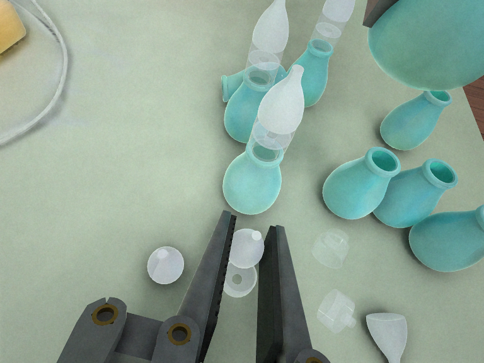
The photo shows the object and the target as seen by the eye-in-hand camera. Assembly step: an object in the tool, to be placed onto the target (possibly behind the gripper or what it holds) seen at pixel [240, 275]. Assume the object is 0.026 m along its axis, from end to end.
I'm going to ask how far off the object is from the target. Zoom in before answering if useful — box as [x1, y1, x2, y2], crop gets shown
[180, 220, 310, 350]
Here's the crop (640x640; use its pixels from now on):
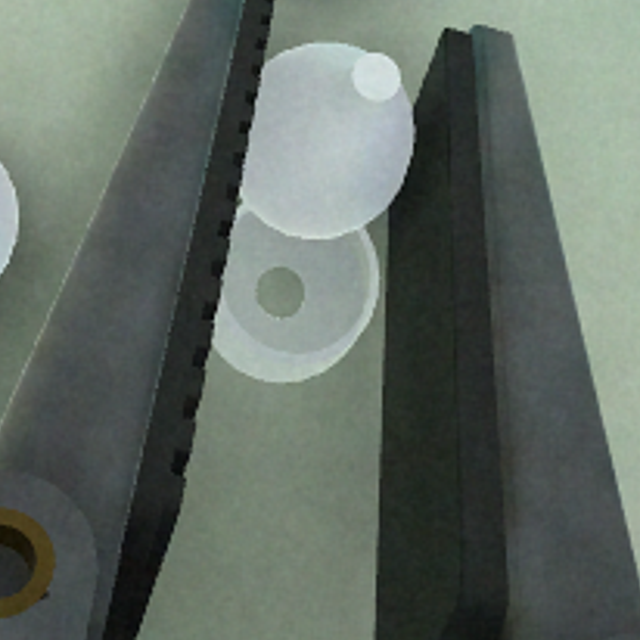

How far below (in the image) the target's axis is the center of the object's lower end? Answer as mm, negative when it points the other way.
-10.9

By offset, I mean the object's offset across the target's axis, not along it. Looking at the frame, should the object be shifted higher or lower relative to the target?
Lower

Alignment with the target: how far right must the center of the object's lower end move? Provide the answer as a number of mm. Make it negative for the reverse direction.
0.1

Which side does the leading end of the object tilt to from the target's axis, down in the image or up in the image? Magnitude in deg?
Up, 2°

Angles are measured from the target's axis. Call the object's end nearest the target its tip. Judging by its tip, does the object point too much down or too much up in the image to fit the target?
up

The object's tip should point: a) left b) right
b

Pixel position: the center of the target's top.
[295, 272]

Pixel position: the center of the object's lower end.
[311, 147]

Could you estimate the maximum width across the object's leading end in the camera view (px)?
185 px

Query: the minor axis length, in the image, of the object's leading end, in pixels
172 px

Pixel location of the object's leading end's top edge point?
[312, 59]

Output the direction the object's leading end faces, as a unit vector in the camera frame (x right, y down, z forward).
[-0.23, 0.47, 0.85]

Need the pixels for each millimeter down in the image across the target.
9.3

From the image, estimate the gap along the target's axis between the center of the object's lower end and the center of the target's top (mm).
10.5 mm

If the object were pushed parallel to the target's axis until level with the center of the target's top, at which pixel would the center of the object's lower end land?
[295, 174]
